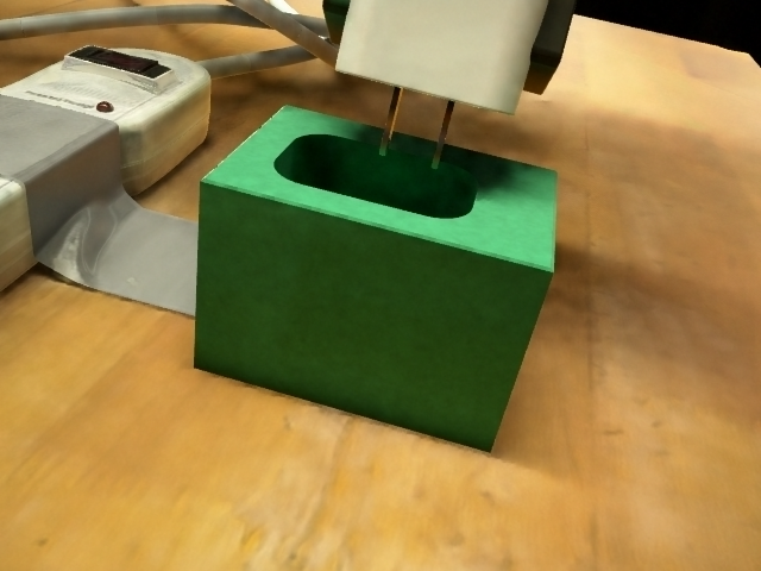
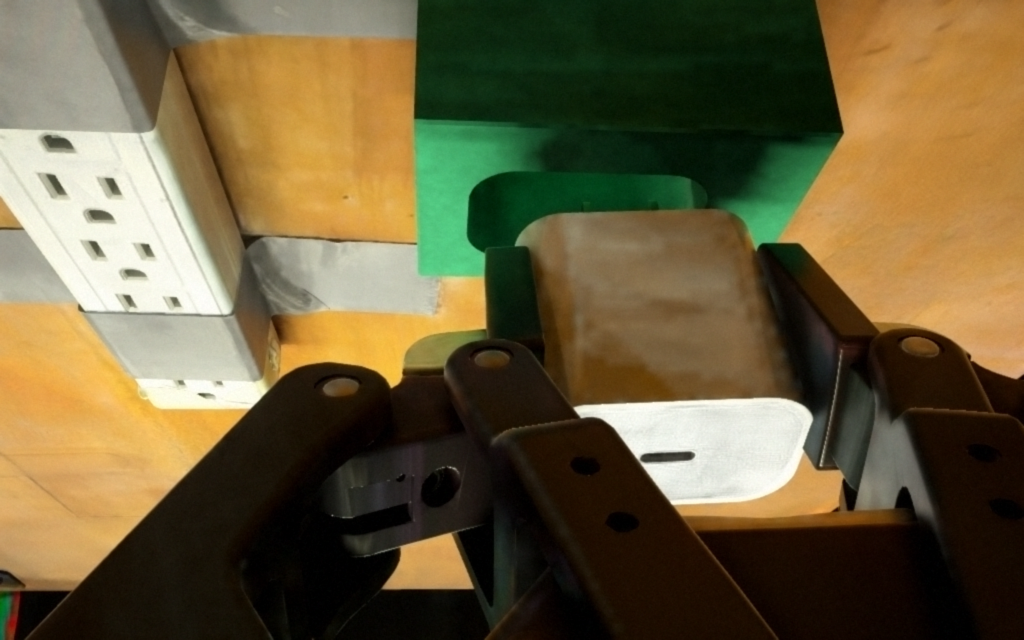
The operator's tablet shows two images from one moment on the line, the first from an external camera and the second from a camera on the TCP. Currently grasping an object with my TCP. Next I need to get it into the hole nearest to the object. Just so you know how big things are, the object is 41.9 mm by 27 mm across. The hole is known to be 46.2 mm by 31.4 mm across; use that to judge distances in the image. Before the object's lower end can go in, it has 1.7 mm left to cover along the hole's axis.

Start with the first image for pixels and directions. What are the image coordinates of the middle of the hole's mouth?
[378, 172]

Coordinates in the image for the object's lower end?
[408, 161]

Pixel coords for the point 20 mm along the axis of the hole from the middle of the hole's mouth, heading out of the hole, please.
[394, 89]

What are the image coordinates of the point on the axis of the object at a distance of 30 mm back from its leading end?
[441, 32]

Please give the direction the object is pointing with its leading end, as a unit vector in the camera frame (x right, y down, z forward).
[-0.24, 0.93, 0.28]

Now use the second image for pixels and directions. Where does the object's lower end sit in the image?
[617, 209]

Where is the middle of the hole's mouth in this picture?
[583, 219]

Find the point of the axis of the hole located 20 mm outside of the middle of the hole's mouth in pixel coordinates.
[589, 308]

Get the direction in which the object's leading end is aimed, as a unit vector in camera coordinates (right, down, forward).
[-0.06, -0.73, 0.68]

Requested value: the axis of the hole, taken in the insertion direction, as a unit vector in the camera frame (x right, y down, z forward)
[-0.02, -0.89, 0.45]

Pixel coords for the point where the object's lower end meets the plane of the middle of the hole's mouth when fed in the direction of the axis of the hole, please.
[616, 201]

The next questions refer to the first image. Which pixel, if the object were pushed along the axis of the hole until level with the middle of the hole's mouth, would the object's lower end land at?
[407, 168]

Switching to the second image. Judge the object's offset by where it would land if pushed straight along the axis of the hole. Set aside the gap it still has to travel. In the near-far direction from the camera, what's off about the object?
It's too near the camera.

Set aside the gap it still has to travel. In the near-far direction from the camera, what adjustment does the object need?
Move it farther from the camera.

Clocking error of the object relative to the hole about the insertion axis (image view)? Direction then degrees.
CCW 3.0 deg

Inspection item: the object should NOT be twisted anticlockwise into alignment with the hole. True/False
True

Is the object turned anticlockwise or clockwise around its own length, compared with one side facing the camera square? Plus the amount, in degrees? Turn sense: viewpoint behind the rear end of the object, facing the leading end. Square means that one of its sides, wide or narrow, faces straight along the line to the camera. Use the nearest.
clockwise, 13.9 degrees

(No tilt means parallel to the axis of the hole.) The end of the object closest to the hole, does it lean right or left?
It leans left.

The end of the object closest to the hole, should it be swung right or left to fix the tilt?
It should be swung right.

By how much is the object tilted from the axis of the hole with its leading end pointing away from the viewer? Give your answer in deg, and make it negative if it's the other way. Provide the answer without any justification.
+16.2

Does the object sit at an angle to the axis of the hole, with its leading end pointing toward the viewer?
no

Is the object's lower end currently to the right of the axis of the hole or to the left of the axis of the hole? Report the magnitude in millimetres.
right, 6.7 mm

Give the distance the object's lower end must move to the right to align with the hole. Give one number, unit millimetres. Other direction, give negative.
-6.7
